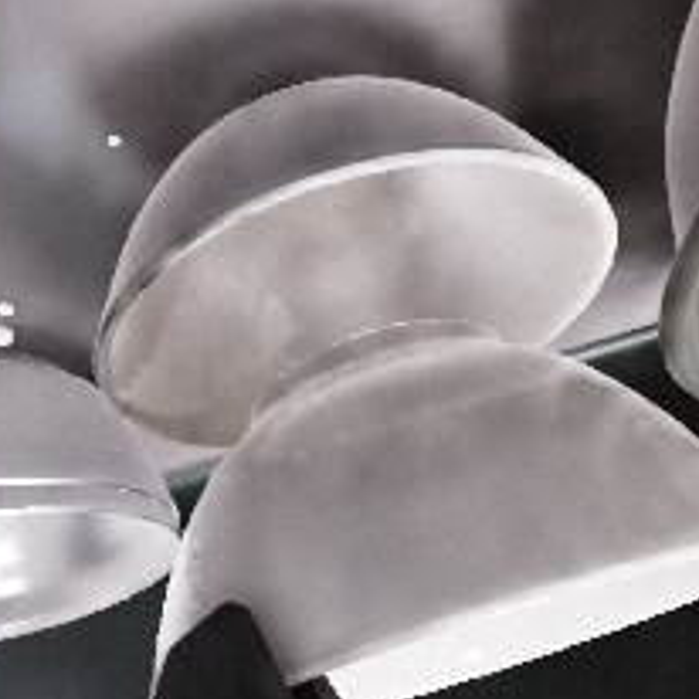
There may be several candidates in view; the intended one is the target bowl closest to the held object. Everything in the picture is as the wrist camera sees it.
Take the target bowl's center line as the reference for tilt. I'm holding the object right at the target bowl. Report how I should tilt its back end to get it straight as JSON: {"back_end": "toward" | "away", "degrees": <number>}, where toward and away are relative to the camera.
{"back_end": "toward", "degrees": 2}
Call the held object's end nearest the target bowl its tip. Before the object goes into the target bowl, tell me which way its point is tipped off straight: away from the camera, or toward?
Toward
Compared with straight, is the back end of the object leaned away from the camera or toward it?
Away from the camera
